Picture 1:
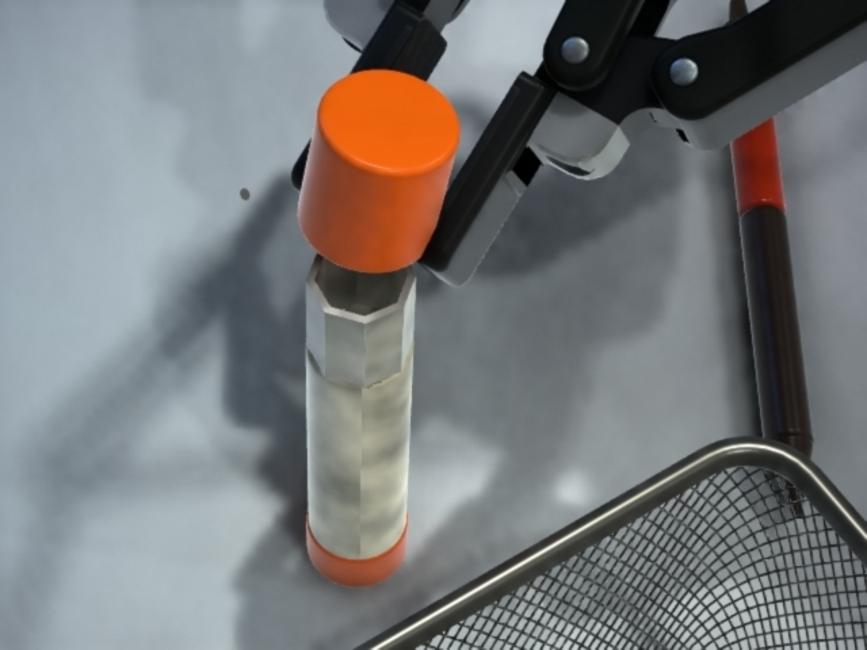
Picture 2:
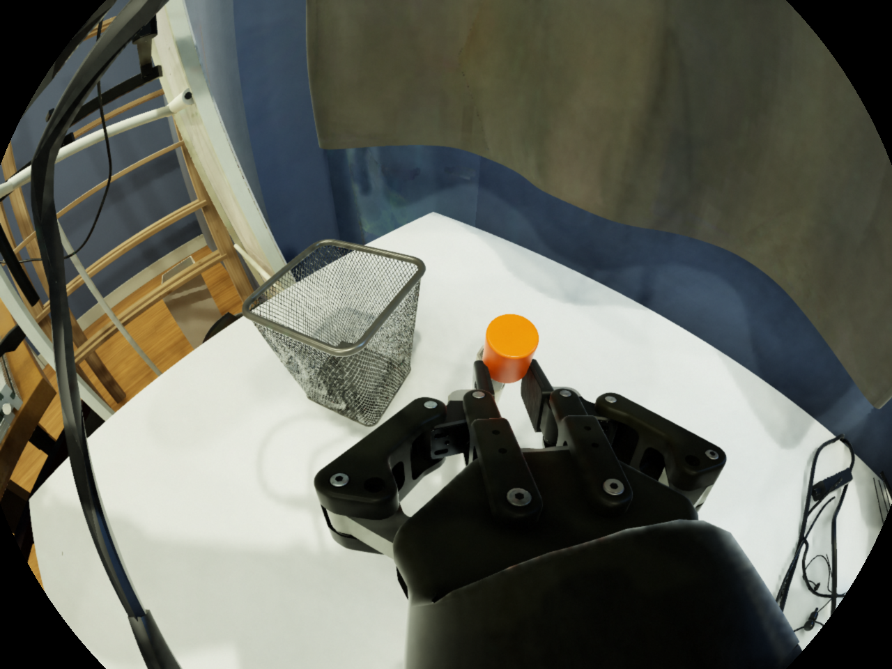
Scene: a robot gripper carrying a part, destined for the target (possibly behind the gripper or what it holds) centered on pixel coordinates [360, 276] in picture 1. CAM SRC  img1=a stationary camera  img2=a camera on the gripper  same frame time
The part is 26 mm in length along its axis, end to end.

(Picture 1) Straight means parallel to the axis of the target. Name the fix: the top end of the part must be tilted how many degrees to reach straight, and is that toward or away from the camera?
7 degrees toward the camera
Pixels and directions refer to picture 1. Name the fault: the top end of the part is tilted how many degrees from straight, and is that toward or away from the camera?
7 degrees away from the camera
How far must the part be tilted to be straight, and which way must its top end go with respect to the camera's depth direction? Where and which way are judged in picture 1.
7 degrees, top end toward the camera
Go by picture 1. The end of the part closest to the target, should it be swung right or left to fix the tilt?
It should be swung right.
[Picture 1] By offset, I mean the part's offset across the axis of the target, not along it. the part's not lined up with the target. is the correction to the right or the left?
to the left
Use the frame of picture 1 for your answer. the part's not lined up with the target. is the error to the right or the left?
to the right
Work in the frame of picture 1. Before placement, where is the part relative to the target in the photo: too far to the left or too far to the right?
It's too far to the right.
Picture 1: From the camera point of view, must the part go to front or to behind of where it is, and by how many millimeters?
To front, 8.9 mm
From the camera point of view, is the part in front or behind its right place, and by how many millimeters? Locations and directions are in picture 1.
Behind, 8.9 mm
